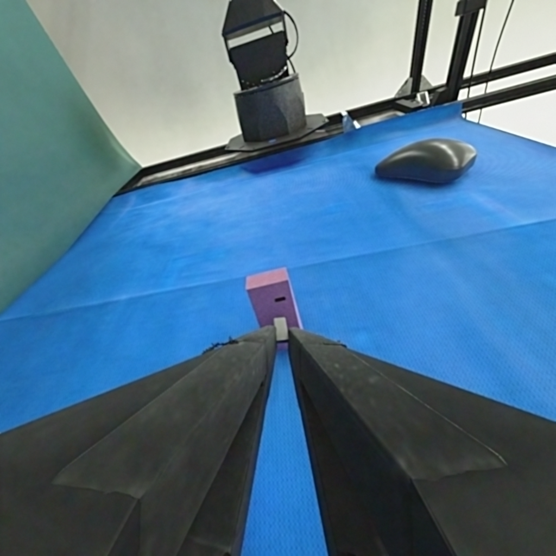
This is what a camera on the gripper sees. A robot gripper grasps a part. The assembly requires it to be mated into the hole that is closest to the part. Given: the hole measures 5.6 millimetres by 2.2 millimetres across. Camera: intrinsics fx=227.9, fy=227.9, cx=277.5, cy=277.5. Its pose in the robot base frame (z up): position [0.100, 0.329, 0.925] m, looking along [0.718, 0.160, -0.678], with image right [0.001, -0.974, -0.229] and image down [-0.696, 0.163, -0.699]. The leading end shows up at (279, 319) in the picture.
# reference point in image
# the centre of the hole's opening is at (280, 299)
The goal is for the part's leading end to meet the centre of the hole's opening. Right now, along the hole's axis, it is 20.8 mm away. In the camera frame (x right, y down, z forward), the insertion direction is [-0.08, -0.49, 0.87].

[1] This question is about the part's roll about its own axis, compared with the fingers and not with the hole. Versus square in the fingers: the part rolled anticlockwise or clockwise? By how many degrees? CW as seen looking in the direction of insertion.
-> Hard to tell from this view: somewhere between 22 deg clockwise and 8 deg anticlockwise. I'd look again from closer, or from another side.
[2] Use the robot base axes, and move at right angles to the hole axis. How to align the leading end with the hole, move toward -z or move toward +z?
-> -z
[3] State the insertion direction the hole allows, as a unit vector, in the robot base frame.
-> [0.96, 0.14, -0.23]
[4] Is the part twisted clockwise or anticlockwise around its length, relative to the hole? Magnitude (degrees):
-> Can't tell exactly from this view: probably between 35 deg clockwise and 5 deg clockwise. I'd look again from closer, or from another side.
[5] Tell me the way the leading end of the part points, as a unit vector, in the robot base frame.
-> [0.96, 0.15, -0.23]
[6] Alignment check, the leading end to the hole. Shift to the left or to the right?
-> Right
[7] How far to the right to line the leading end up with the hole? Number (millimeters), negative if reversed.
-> 1.6
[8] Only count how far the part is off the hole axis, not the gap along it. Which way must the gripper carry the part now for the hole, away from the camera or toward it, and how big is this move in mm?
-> Away from the camera, 4.5 mm.
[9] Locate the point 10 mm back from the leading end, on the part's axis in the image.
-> (281, 335)
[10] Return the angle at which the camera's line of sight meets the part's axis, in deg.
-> 40
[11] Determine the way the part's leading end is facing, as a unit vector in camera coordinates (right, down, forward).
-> [-0.09, -0.49, 0.87]
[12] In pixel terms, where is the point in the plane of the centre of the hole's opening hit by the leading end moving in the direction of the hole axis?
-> (275, 292)
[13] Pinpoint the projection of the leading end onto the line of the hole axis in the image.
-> (284, 326)
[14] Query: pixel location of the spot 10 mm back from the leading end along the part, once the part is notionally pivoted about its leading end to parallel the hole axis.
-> (281, 335)
